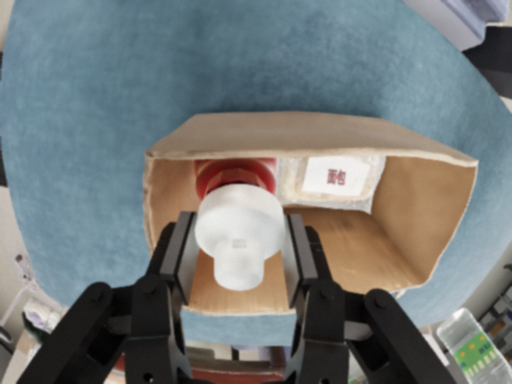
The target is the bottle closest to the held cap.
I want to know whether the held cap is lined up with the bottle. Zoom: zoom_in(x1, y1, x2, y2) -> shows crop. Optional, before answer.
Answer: zoom_in(170, 130, 330, 290)
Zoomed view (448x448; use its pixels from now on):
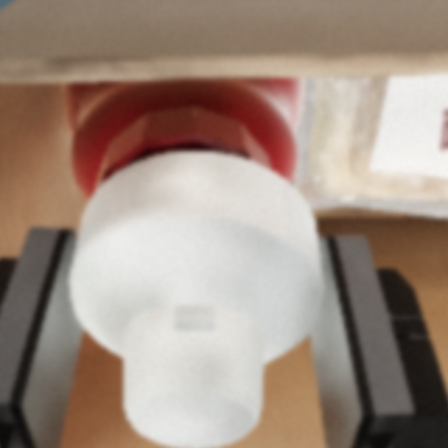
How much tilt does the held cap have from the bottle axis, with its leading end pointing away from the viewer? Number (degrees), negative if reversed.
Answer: -13.6
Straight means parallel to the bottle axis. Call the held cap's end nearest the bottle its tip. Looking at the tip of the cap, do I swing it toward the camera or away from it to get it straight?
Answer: Away
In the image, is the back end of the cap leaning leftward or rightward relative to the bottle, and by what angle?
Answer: Leftward, 3.8°
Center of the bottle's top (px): (186, 222)
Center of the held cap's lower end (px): (198, 241)
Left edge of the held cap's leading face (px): (82, 240)
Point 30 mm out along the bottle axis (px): (189, 328)
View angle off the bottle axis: 31.1 deg
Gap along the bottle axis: 6.3 mm
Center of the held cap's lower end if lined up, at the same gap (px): (186, 241)
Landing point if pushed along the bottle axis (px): (197, 223)
